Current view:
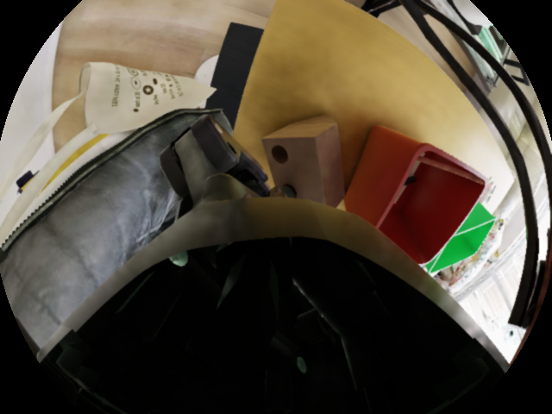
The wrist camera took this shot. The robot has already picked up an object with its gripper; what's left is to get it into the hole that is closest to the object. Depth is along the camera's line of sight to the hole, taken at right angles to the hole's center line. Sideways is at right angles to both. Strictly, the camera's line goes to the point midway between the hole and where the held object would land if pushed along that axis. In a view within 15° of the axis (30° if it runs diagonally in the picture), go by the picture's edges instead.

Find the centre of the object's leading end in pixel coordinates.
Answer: (287, 193)
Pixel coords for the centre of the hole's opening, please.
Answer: (289, 191)
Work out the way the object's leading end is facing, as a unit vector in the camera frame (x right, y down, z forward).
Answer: [0.56, -0.54, 0.63]
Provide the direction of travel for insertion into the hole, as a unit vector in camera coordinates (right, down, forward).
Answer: [0.62, -0.56, 0.56]
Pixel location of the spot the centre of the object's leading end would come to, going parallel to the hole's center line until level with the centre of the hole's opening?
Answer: (288, 192)
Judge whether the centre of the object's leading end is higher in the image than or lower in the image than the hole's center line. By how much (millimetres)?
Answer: 0 mm
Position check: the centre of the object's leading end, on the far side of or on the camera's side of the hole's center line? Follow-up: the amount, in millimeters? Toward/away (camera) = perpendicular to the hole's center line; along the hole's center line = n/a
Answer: 2 mm to the far side
